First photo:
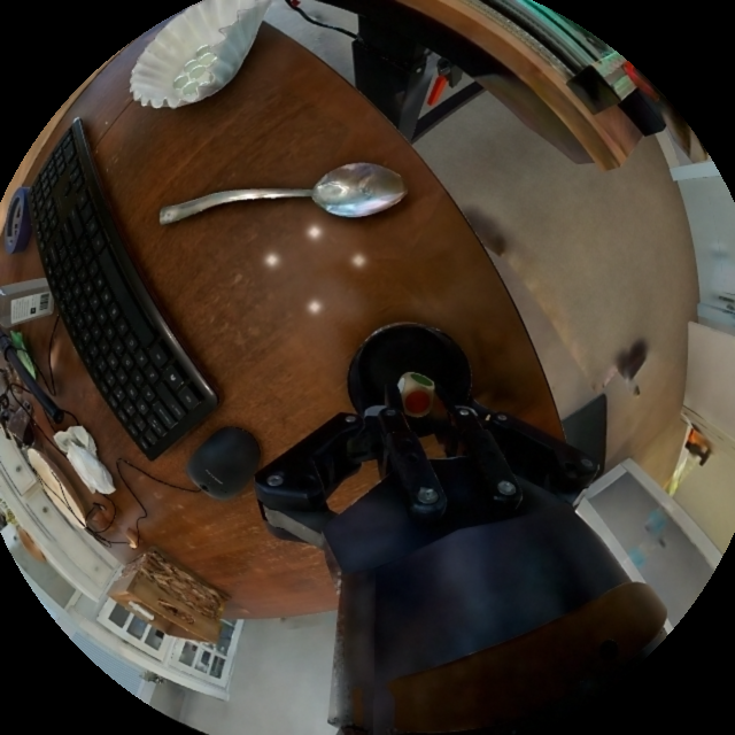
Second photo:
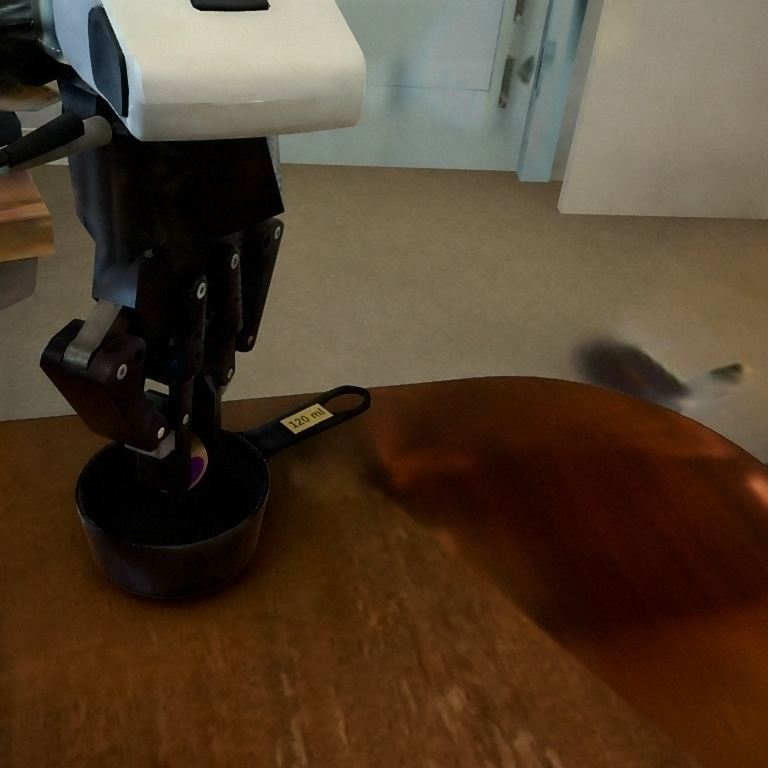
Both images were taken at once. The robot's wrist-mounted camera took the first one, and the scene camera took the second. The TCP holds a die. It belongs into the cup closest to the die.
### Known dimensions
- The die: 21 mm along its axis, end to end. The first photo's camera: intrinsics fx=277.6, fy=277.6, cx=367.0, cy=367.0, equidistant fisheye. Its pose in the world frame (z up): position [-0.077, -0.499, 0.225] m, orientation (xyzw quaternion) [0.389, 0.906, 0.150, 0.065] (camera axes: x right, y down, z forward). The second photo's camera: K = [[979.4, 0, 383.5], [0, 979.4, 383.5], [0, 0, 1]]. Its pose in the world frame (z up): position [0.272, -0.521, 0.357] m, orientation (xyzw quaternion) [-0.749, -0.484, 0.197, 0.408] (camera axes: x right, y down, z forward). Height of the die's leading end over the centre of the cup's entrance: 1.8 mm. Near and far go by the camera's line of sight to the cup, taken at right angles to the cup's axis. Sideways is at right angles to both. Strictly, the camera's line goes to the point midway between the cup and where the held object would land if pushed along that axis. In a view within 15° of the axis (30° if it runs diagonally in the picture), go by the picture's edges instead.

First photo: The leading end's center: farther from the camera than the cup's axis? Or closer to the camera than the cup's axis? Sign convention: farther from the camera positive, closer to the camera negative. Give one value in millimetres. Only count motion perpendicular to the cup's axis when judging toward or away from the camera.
0
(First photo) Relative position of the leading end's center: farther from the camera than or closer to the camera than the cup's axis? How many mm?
0 mm
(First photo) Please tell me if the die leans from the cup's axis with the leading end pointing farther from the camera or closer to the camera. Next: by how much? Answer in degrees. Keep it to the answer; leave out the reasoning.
1° closer
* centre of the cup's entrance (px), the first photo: [411, 385]
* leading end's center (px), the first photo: [412, 387]
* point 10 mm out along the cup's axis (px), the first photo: [413, 391]
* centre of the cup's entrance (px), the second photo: [173, 481]
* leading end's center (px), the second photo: [174, 477]
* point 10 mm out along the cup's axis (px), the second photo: [173, 464]
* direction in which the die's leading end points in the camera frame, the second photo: [-0.12, 0.79, 0.60]
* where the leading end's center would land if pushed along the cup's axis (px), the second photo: [174, 480]
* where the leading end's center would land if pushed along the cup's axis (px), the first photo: [411, 386]
